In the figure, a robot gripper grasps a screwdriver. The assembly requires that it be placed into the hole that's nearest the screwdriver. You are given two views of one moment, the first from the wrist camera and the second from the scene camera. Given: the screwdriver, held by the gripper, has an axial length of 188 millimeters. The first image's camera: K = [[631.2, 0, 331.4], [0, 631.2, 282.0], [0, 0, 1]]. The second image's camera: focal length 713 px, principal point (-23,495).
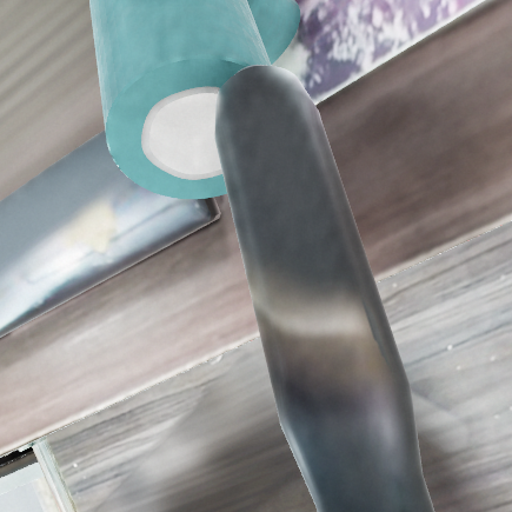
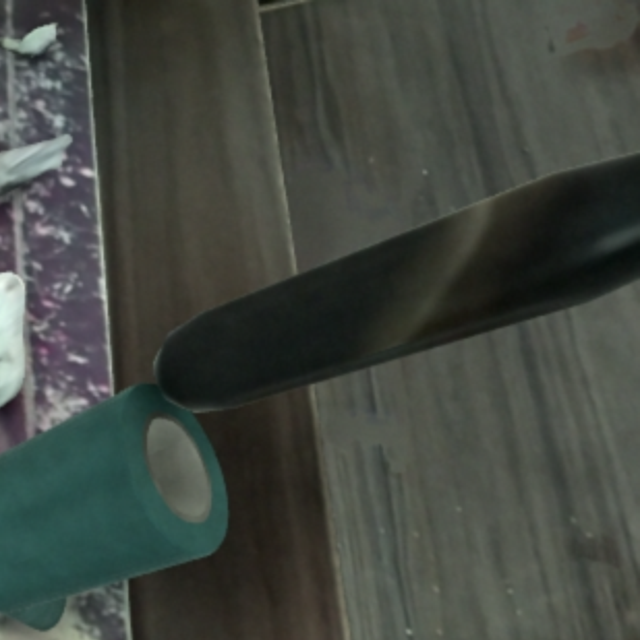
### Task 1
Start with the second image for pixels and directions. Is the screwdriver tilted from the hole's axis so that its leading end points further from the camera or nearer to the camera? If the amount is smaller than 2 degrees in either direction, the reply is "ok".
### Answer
Nearer
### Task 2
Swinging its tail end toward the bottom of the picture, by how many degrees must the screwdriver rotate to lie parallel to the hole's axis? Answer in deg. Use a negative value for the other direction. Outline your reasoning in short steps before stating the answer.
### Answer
Leading end at (161,380)
50 mm back along its center line: (455,278)
If it were straight, that would be at (439,240)
The difference has a component of 40.7 px toward the bottom of the picture
At about 6.5 px/mm, that's 40.7 / 6.5 = 6.3 mm
Its tail end leans asin(6.3 / 50) = 7° that way, so its leading end points toward the top of the picture
Answer: -7
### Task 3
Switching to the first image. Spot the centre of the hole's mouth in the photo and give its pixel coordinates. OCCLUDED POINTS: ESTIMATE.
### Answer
(201,136)
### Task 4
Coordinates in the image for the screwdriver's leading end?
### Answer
(254,80)
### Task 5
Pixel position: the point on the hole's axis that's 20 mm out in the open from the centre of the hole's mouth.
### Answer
(219,207)
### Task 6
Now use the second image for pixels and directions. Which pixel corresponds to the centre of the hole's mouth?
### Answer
(178,466)
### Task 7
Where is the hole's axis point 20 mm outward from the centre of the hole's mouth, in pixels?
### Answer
(274,427)
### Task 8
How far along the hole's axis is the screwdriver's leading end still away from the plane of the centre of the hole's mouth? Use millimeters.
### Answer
2.6 mm
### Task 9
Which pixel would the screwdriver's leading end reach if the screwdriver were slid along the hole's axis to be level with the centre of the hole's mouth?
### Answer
(150,385)
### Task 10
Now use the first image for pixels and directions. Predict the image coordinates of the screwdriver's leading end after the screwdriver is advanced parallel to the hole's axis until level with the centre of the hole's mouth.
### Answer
(251,72)
